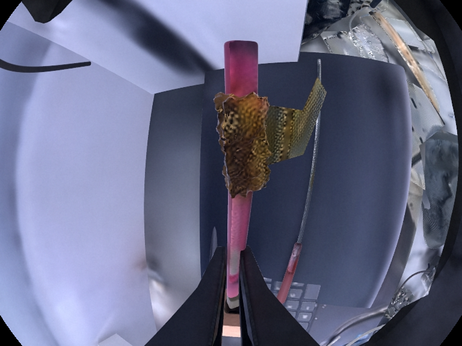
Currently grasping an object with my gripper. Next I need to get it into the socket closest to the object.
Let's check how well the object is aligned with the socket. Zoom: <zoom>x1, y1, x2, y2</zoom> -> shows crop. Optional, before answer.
<zoom>190, 240, 290, 340</zoom>
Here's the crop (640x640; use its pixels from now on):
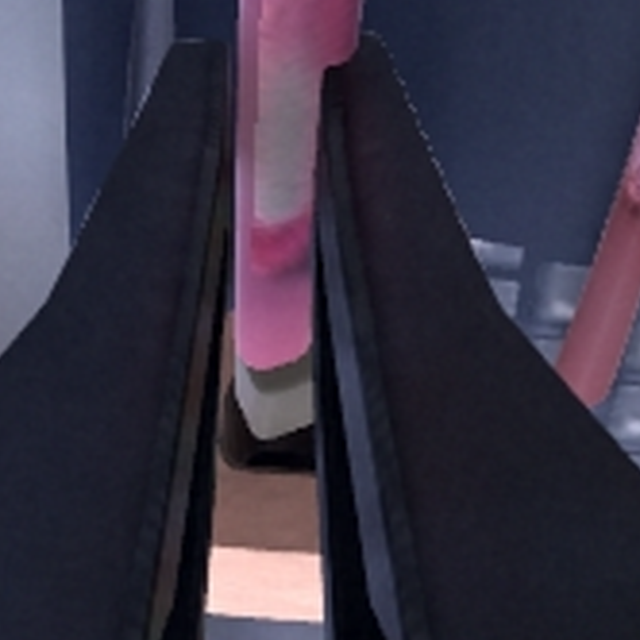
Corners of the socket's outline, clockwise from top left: [234, 372], [342, 379], [335, 471], [222, 463]
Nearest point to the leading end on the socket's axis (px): [282, 402]
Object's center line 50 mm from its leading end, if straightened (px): [265, 235]
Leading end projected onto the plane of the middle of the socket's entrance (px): [279, 422]

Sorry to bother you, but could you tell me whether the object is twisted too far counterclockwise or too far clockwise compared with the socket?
Counterclockwise

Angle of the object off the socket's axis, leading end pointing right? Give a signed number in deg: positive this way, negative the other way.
-3

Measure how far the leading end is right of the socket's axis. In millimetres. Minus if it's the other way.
-0.6
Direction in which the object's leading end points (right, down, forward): [-0.02, 0.84, 0.54]

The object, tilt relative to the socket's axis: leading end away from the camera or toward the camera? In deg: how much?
Away, 5°

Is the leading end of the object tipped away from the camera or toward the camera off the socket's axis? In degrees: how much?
Away, 5°
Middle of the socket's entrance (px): [283, 421]
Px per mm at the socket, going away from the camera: 6.0
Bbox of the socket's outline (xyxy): [222, 372, 342, 471]
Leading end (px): [277, 403]
